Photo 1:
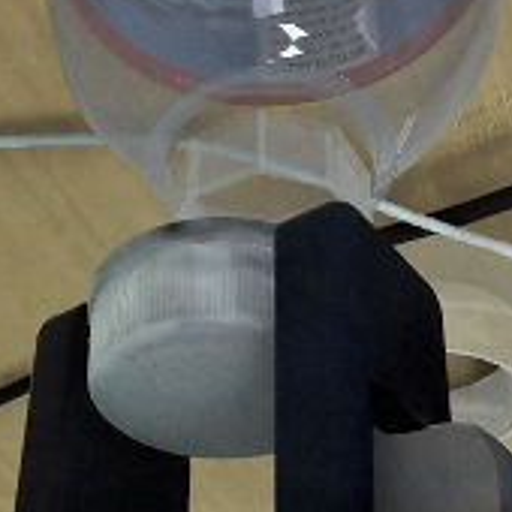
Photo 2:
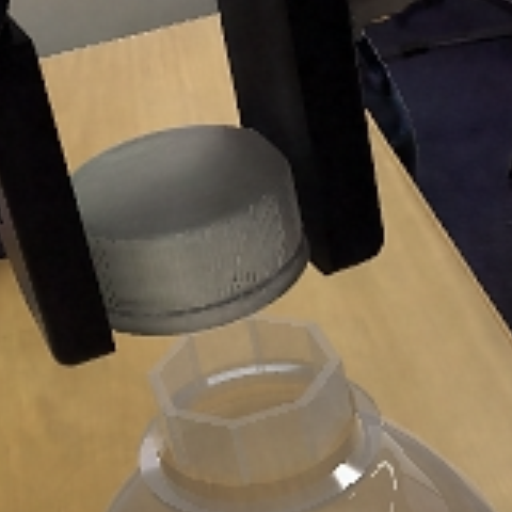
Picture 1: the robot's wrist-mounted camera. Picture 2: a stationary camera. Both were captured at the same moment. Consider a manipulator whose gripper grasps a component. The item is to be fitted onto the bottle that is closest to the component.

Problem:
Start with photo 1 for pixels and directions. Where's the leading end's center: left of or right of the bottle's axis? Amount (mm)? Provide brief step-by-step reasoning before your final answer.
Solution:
Leading end at [221, 302], bottle at [268, 235]
Gap along the axis ≈ 12.5 mm
Pushed straight on, it lands at [224, 216]
Its miss has a component of 44.2 px left
Scale that way ≈ 8.68 px/mm
Offset = 44.2 / 8.68 = 5.1 mm
Final answer: Left, 5.1 mm
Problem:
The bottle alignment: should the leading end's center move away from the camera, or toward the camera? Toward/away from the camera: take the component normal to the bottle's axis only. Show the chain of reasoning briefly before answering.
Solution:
Photo 1: leading end at [221, 302], bottle at [268, 235]
Photo 2: leading end at [188, 266], bottle at [242, 366]
Let g be the gap along the axis, d the offset away from photo 1's camera, and s the offset to the right in photo 1
s ≈ -5.1 mm
In photo 1 it looks 7.3 mm out along the axis: 0.76 g + 0.65 d + 0.02 s = 7.3
In photo 2 it looks 12.9 mm out along the axis: 0.82 g - 0.54 d - 0.19 s = 12.9
Solving: g = 12.5 mm, d = -3.2 mm
Final answer: Away
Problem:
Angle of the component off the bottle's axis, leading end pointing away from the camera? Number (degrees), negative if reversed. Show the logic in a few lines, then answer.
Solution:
If it were straight, the component would be seen about 52° from end-on
It's seen about 53° from end-on
Its back end leans 53 - 52 = 1° away from the camera, so its leading end points toward the camera
Final answer: -1
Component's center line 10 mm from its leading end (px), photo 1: [220, 379]
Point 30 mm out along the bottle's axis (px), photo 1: [267, 458]
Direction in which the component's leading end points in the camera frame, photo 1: [0.07, -0.82, 0.56]
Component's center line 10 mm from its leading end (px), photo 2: [172, 194]
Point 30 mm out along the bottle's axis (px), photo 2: [194, 144]
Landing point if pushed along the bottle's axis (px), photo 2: [208, 351]
